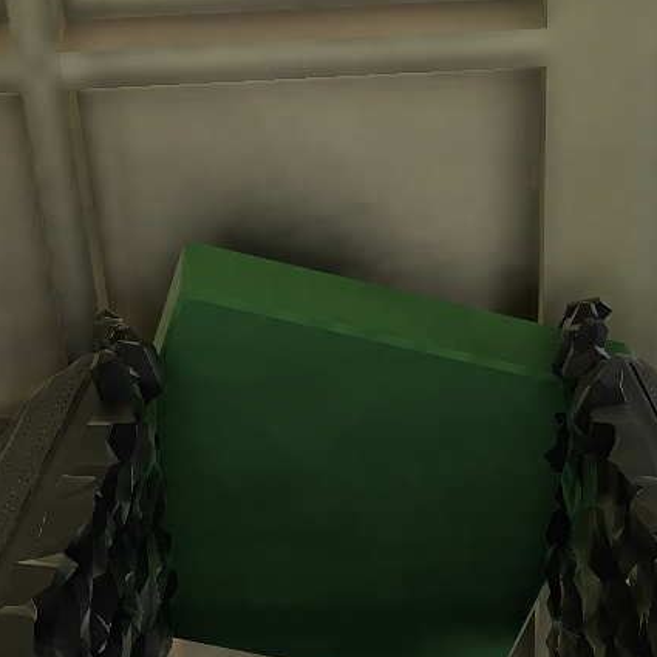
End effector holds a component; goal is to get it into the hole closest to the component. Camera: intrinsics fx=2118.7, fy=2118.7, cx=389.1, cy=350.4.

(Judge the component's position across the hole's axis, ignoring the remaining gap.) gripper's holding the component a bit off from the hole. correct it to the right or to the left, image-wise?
to the left

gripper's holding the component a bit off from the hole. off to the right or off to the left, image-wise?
to the right

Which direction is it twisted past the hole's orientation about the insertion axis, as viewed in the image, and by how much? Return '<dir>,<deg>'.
clockwise,19.5

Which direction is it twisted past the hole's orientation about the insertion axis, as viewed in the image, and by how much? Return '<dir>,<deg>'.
clockwise,19.5

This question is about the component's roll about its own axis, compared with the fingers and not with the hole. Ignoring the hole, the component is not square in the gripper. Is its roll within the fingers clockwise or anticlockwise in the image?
Clockwise

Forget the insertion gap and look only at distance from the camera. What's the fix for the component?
Move it toward the camera.

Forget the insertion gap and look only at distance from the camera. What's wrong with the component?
Too far from the camera.
